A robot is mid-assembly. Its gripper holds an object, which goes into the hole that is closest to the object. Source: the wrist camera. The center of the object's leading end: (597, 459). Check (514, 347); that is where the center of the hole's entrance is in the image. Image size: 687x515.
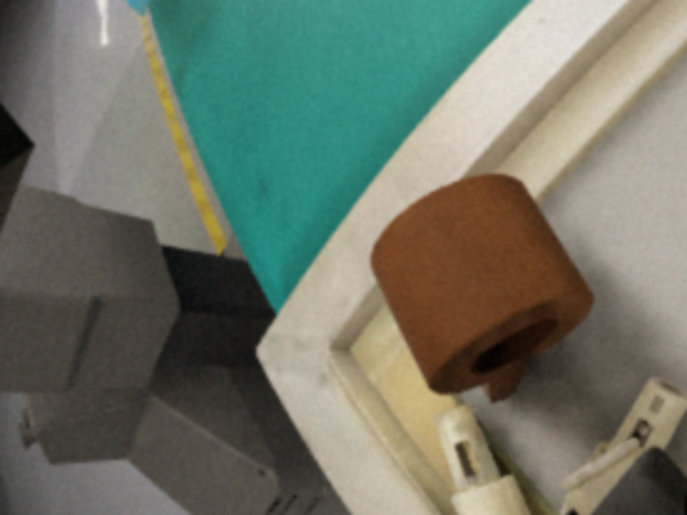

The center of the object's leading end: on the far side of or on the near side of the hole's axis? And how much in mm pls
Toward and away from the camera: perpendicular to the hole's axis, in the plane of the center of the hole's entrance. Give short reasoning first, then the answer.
Leading end at (597, 459), hole at (514, 347)
Gap along the axis ≈ 29.2 mm
Pushed straight in, it lands at (526, 344)
Its miss has a component of 3.8 px to the far side
Scale that way ≈ 1.12 px/mm
Offset = 3.8 / 1.12 = 3.4 mm
So: 3.4 mm to the far side

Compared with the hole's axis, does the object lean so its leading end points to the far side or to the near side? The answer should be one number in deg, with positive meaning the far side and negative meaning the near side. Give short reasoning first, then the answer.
If it were straight, the object would be seen about 90° from end-on
It's seen about 89° from end-on
Its tail end leans 90 - 89 = 1° to the near side, so its leading end points to the far side
So: +1

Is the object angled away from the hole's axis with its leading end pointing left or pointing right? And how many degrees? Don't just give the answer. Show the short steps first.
Leading end at (597, 459)
10 mm back along its center line: (622, 498)
If it were straight, that would be at (622, 498)
The difference has a component of 0.1 px right
At about 4.72 px/mm, that's 0.1 / 4.72 = 0.0 mm
Its tail end leans asin(0.0 / 10) = 0° that way
So: 0 deg
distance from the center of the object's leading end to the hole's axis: 4.2 mm
